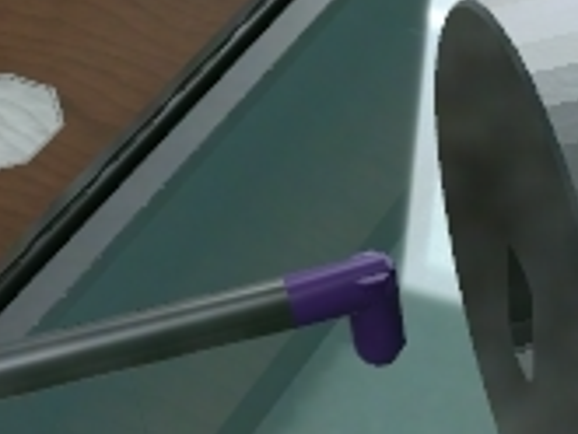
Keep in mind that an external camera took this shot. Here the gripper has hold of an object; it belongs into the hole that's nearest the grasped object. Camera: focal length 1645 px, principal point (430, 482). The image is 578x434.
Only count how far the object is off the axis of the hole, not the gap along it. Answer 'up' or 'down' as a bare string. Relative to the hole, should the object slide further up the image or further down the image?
down

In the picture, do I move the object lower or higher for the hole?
Move it lower in the picture.

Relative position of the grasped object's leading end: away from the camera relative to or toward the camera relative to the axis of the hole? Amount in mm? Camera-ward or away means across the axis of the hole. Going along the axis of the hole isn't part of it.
Toward, 3.7 mm

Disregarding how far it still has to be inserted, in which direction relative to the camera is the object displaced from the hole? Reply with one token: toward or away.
toward
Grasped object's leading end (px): (399, 305)
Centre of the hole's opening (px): (520, 316)
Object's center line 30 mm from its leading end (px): (93, 379)
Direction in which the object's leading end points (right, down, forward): [0.96, -0.25, 0.12]
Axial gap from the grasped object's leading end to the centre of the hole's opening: 12.2 mm
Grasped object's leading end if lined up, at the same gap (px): (403, 345)
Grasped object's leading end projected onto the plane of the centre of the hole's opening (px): (519, 275)
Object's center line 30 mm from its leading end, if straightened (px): (93, 379)
